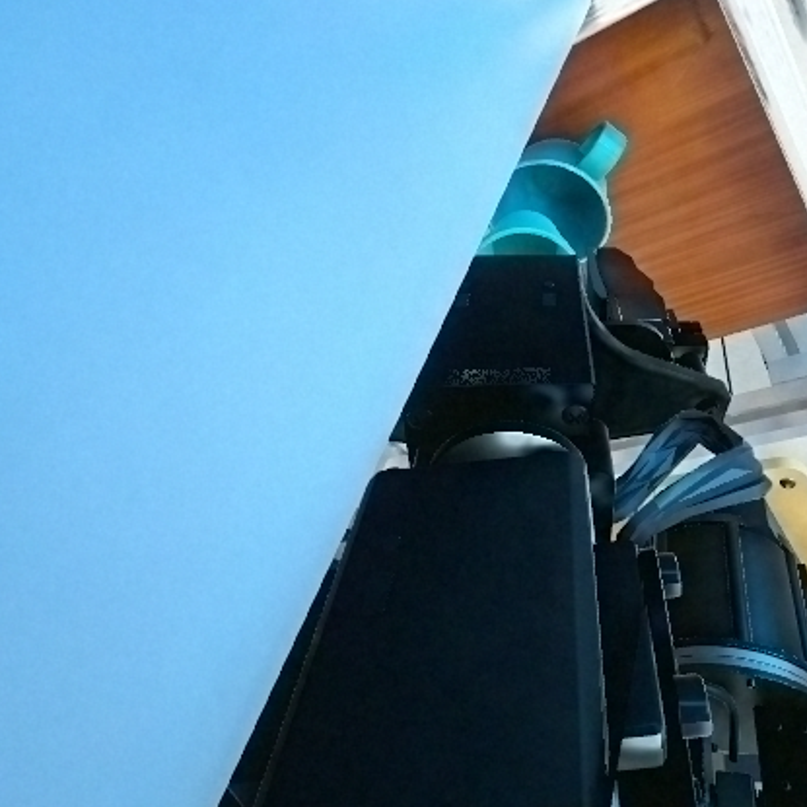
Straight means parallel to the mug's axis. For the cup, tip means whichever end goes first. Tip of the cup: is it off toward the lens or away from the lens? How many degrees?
Away from the lens, 21°
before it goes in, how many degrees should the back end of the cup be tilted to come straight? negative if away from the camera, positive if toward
-21°
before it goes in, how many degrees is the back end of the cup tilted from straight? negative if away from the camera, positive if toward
+21°
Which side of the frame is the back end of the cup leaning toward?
Right
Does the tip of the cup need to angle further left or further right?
Further right
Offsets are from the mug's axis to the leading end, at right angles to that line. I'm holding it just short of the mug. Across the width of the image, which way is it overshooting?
To the left.
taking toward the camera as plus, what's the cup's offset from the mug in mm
-2.4 mm
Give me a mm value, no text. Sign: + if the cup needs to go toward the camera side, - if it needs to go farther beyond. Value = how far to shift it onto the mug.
2.4
